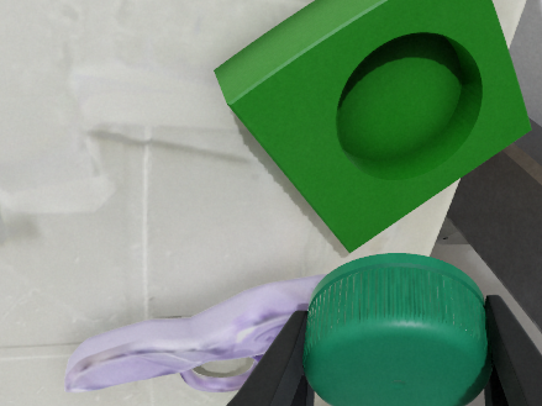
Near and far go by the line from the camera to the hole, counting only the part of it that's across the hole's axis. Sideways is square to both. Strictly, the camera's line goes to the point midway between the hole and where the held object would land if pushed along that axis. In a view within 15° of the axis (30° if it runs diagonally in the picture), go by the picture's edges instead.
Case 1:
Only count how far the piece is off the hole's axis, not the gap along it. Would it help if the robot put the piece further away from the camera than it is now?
No

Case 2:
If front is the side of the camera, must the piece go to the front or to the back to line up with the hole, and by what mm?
To the front, 14.2 mm.

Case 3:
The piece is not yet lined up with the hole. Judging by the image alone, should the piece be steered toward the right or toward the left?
Toward the right

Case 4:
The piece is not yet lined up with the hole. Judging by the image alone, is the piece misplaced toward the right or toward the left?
Toward the left

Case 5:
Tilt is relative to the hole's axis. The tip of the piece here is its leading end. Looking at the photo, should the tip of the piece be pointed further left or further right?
It should be pointed further left.

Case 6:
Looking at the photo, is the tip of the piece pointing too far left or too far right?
It's pointing too far right.

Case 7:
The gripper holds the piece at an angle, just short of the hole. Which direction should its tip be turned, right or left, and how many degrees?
Left, 21 degrees
